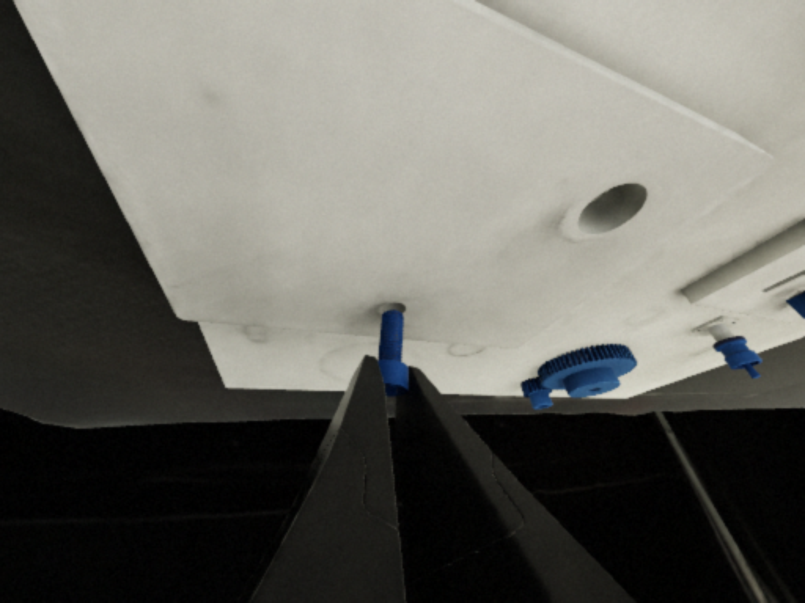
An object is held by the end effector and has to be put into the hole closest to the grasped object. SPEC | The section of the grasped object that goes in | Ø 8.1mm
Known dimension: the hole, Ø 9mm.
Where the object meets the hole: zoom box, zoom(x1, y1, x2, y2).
zoom(320, 270, 480, 430)
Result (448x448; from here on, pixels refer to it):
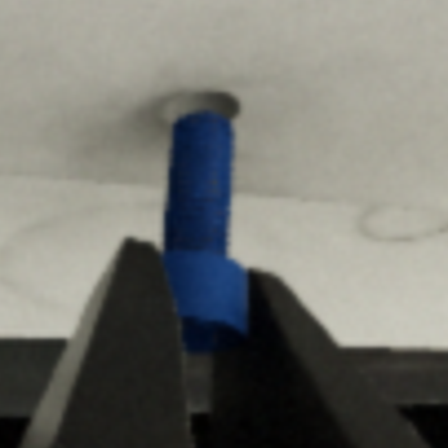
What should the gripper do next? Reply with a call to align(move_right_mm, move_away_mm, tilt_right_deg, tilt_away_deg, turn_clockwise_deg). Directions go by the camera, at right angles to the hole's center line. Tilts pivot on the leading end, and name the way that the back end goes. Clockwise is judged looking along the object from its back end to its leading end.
align(0.7, 1.8, 7, 1, 0)
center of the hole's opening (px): (207, 110)
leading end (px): (203, 128)
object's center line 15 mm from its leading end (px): (196, 231)
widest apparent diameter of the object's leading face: 62 px
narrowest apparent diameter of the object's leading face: 33 px
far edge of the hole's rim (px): (208, 127)
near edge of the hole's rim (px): (206, 91)
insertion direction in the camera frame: [-0.08, -0.81, 0.58]
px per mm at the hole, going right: 7.3
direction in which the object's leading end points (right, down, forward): [0.04, -0.81, 0.59]
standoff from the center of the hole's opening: 4.1 mm
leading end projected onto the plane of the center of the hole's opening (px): (201, 103)
